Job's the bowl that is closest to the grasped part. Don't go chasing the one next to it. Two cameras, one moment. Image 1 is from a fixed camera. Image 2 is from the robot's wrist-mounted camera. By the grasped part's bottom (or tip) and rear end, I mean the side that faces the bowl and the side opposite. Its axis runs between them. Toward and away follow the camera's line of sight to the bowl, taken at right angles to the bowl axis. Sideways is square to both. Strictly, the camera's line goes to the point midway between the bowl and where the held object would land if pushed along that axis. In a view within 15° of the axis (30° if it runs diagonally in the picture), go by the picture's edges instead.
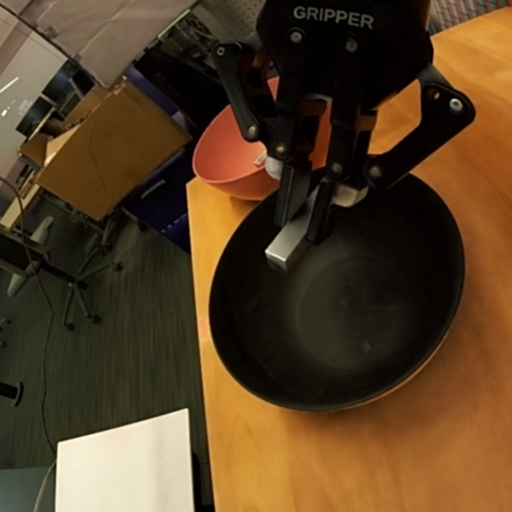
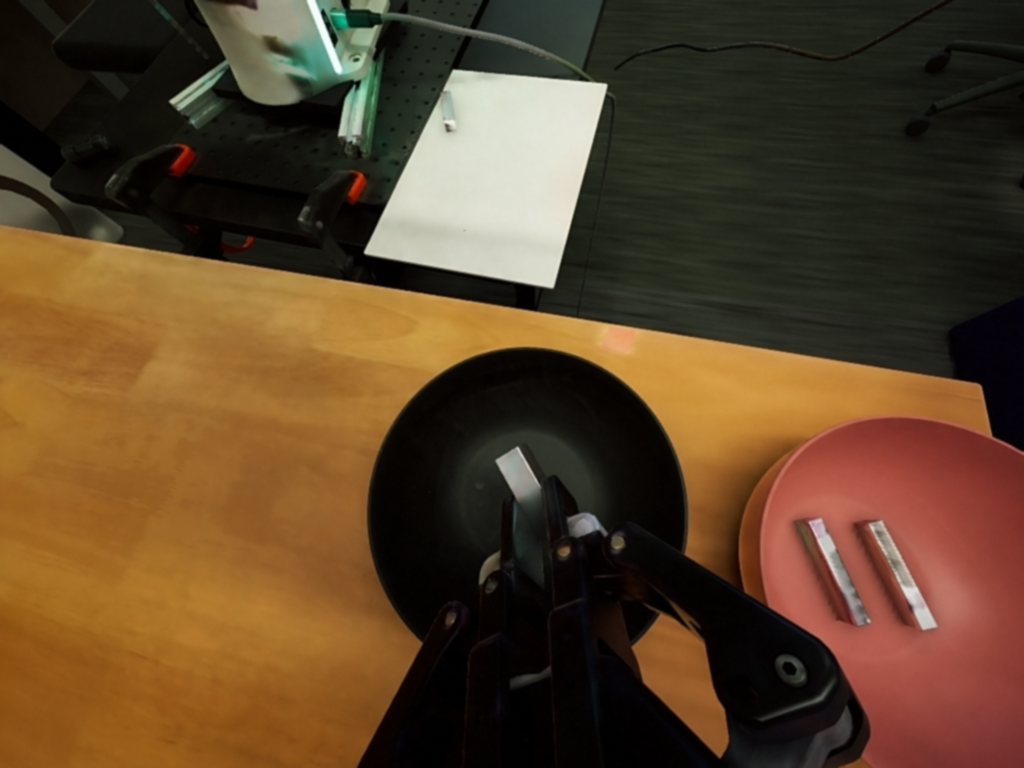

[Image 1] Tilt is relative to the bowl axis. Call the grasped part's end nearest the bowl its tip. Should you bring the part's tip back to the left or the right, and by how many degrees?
The right, 19°
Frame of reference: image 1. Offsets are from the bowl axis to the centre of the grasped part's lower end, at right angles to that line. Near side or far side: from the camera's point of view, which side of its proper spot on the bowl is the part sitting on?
Far side
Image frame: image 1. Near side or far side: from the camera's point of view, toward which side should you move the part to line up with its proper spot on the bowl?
Near side
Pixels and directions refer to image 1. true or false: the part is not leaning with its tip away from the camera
false
